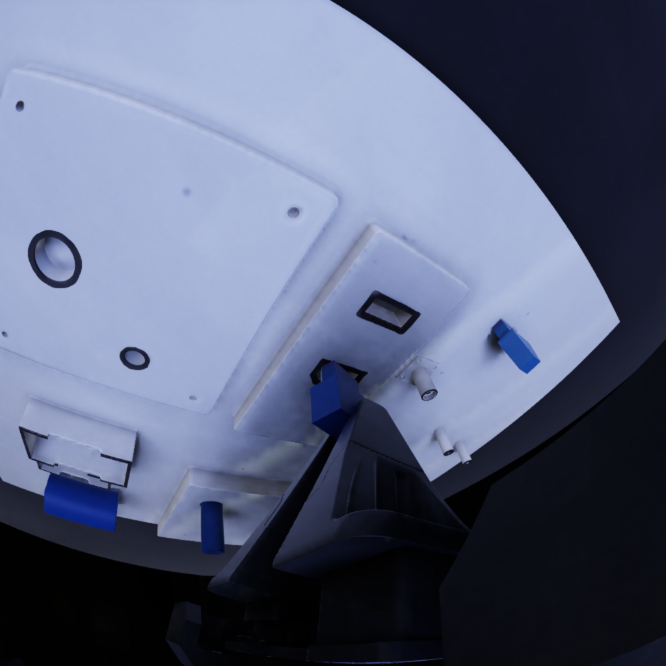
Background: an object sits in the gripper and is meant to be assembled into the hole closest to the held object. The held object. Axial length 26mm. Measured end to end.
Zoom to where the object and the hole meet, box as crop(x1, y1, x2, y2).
crop(270, 300, 400, 430)
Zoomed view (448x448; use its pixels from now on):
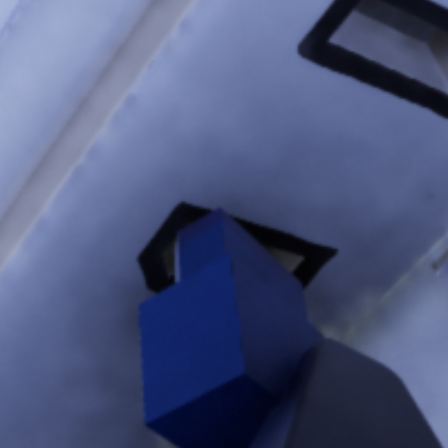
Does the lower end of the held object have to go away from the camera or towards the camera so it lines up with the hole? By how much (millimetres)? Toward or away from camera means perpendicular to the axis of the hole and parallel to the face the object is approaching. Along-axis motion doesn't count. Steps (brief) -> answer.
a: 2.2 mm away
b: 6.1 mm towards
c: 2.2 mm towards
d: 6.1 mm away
Leading end at (234, 262), hole at (229, 266)
Gap along the axis ≈ 4.6 mm
Pushed straight in, it lands at (227, 233)
Its miss has a component of 32.1 px towards the camera
Scale that way ≈ 5.28 px/mm
Offset = 32.1 / 5.28 = 6.1 mm
So: d
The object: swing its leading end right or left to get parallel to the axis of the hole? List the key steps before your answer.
Leading end at (234, 262)
20 mm back along its center line: (251, 398)
If it were straight, that would be at (272, 402)
The difference has a component of 19.2 px left
At about 9.48 px/mm, that's 19.2 / 9.48 = 2.0 mm
Its tail end leans asin(2.0 / 20) = 6° that way, so its leading end points right
So: left
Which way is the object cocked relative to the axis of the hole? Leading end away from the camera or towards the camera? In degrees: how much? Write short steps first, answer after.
Leading end at (234, 262)
20 mm back along its center line: (251, 398)
If it were straight, that would be at (272, 402)
The difference has a component of 7.7 px towards the camera
At about 5.03 px/mm, that's 7.7 / 5.03 = 1.5 mm
Its tail end leans asin(1.5 / 20) = 4° that way, so its leading end points away from the camera
So: away, 4°
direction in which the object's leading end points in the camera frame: [-0.08, -0.63, 0.78]
